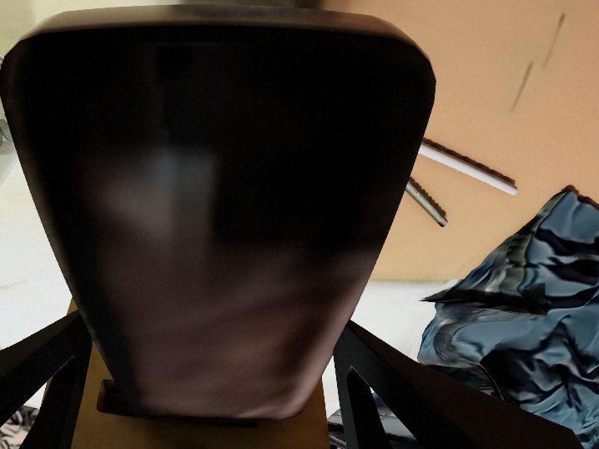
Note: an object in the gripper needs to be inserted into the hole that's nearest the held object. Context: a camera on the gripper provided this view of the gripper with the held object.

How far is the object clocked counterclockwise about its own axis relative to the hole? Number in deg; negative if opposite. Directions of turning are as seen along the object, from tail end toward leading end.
1
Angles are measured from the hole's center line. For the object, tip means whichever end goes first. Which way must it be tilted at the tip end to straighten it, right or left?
left
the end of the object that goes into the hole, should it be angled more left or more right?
left
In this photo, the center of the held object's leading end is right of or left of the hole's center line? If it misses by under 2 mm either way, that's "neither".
Right
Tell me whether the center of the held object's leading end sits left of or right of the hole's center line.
Right
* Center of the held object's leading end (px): (216, 408)
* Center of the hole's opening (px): (181, 405)
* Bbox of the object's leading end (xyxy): [145, 392, 287, 420]
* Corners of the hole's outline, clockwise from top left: (101, 378), (263, 395), (264, 428), (95, 411)
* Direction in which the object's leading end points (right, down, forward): [-0.03, 0.77, 0.64]
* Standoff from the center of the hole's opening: 7 mm
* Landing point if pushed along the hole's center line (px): (214, 412)
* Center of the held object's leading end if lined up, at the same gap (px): (182, 401)
